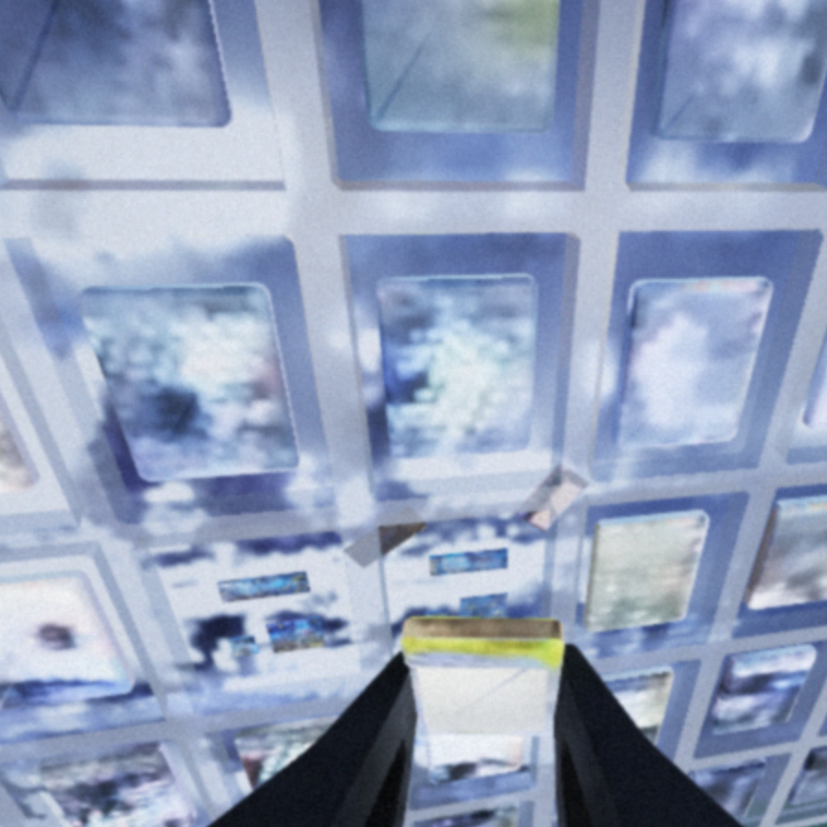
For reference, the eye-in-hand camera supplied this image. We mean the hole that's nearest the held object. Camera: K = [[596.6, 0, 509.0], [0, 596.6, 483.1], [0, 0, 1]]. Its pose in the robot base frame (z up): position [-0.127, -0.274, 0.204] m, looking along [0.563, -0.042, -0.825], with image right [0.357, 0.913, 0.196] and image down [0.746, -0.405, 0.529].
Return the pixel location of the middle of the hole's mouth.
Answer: [470, 605]

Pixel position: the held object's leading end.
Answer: [486, 667]

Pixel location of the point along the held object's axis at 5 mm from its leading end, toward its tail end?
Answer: [485, 693]

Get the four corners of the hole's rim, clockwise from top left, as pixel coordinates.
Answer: [373, 526], [559, 508], [546, 666], [393, 688]

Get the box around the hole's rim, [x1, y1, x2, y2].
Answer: [373, 508, 559, 688]

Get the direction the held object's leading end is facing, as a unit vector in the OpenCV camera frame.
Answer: [0.02, -0.67, 0.74]

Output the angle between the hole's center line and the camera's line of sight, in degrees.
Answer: 44

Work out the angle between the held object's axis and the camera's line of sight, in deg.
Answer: 59

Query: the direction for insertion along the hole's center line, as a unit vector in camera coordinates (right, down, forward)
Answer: [-0.20, -0.53, 0.83]

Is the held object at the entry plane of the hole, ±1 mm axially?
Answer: No

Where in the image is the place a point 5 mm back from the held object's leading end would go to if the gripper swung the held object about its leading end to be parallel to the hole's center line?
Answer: [491, 690]

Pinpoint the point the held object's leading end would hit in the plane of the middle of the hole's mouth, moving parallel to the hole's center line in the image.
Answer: [469, 587]

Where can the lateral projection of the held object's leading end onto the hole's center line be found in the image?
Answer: [486, 685]

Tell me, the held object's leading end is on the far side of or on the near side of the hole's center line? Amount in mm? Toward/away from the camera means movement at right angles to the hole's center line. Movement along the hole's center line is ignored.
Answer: 5 mm to the near side

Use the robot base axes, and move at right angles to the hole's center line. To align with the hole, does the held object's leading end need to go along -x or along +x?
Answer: +x

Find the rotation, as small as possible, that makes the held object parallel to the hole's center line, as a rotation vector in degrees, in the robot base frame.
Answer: [-15, -4, 0]

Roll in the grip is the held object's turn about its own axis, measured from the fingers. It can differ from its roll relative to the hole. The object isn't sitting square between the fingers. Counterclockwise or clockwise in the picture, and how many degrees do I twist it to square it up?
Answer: Clockwise, 3°

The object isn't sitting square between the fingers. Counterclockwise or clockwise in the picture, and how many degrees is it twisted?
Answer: Counterclockwise, 3°

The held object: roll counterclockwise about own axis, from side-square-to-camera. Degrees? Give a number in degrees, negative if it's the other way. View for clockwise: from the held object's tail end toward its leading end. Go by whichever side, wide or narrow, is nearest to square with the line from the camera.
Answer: +4

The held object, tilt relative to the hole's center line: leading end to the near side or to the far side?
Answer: Near side

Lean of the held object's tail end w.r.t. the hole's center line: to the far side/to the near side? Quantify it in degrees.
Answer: 8° to the far side

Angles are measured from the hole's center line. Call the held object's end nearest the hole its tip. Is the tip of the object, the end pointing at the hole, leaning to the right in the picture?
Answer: Yes

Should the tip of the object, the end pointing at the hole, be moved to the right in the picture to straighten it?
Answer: No
